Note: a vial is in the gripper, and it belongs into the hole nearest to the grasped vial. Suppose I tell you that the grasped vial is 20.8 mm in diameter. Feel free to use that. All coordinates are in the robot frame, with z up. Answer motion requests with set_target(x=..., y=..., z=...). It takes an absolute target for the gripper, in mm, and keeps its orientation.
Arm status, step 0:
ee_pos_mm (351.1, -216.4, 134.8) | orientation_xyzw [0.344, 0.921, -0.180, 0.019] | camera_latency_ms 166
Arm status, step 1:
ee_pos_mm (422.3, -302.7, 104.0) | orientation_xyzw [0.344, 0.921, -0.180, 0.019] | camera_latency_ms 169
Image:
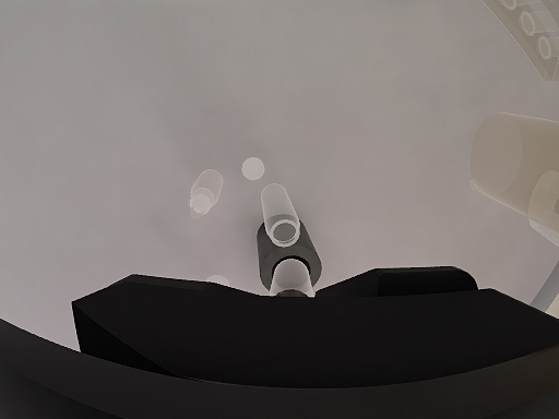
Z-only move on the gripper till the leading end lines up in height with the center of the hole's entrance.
set_target(x=422.3, y=-302.7, z=100.5)
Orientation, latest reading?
[0.344, 0.921, -0.180, 0.019]
